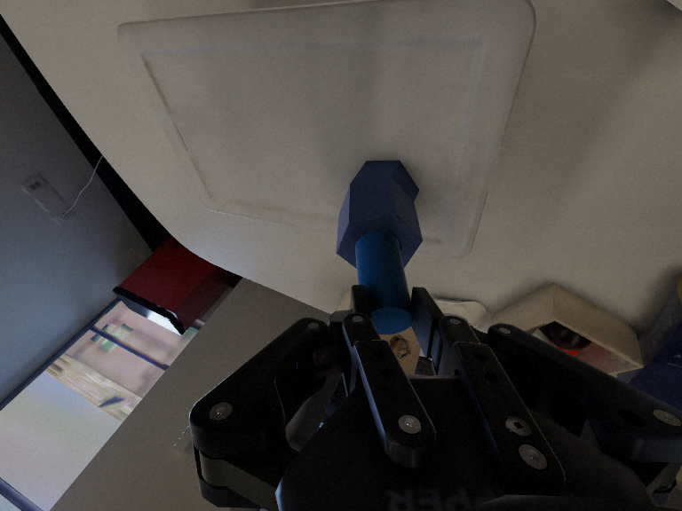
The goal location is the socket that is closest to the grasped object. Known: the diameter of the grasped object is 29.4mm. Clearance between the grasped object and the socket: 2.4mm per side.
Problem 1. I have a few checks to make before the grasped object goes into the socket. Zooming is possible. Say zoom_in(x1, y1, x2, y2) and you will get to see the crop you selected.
zoom_in(280, 150, 470, 340)
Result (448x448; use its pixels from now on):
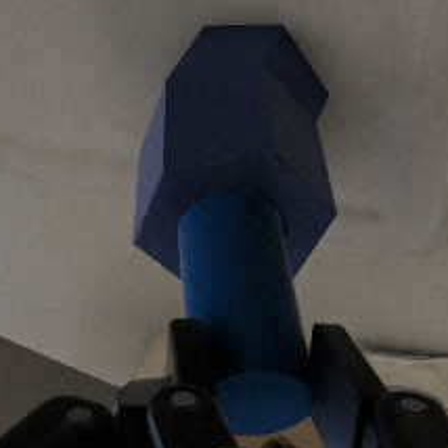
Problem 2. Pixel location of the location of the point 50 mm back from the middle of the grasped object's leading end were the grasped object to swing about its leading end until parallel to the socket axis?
[238, 370]
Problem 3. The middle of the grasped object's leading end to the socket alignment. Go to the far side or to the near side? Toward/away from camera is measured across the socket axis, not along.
Far side
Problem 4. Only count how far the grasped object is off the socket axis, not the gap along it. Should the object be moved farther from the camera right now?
Yes
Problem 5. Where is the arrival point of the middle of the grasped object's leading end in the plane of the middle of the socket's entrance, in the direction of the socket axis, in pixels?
[227, 206]
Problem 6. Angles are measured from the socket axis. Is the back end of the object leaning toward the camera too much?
No
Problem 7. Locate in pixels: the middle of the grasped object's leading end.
[228, 226]
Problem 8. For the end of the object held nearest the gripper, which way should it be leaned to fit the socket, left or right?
left
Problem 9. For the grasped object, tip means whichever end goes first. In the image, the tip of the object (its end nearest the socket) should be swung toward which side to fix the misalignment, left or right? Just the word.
right
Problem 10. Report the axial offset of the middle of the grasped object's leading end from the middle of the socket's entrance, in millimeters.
8.6 mm
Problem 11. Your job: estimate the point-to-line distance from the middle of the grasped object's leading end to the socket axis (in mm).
10.4 mm
